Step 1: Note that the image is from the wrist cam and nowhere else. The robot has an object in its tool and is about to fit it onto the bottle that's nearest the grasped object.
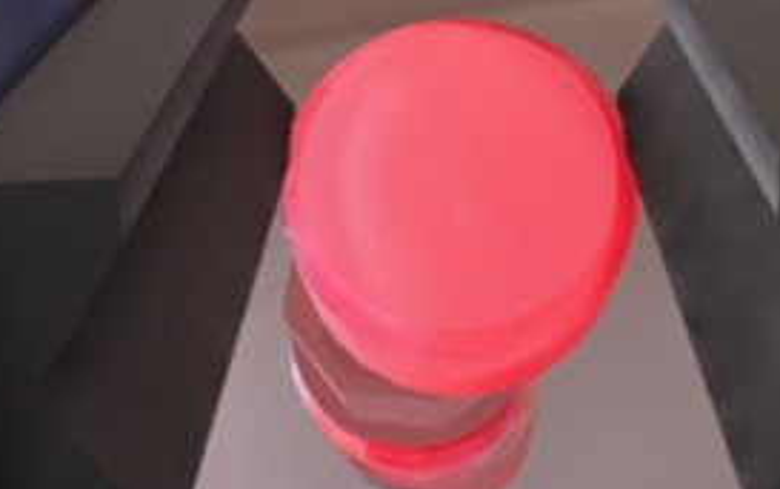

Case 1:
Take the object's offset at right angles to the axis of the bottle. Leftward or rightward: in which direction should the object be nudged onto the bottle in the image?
Leftward

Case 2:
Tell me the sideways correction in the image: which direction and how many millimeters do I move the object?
Left, 5.8 mm

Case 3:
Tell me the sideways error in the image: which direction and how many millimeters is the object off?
Right, 5.8 mm

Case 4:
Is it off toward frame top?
Yes

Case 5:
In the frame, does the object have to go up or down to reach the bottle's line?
It has to go down in the frame.

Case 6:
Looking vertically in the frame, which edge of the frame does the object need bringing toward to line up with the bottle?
The bottom edge
